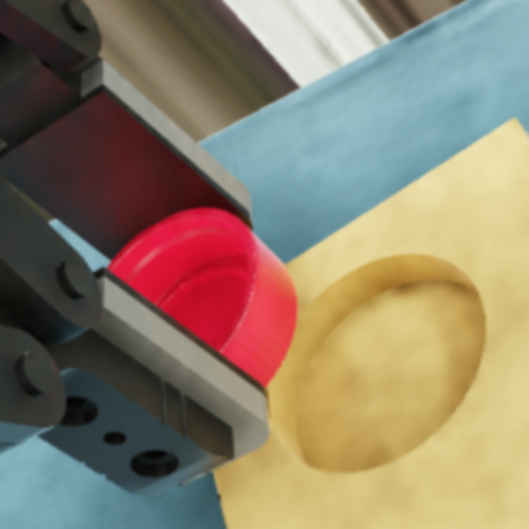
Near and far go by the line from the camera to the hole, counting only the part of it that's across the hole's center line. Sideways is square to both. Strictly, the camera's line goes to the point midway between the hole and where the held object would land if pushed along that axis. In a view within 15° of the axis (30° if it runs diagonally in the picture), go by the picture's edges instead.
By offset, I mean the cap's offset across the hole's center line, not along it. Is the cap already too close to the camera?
No
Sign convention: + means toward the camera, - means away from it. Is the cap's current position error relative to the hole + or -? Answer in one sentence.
The error is -.
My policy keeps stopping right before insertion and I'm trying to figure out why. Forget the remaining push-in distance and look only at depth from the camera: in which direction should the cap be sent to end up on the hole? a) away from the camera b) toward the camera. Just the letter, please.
b
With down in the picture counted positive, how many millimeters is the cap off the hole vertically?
13.9 mm
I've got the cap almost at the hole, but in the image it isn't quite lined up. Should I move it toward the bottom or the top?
top
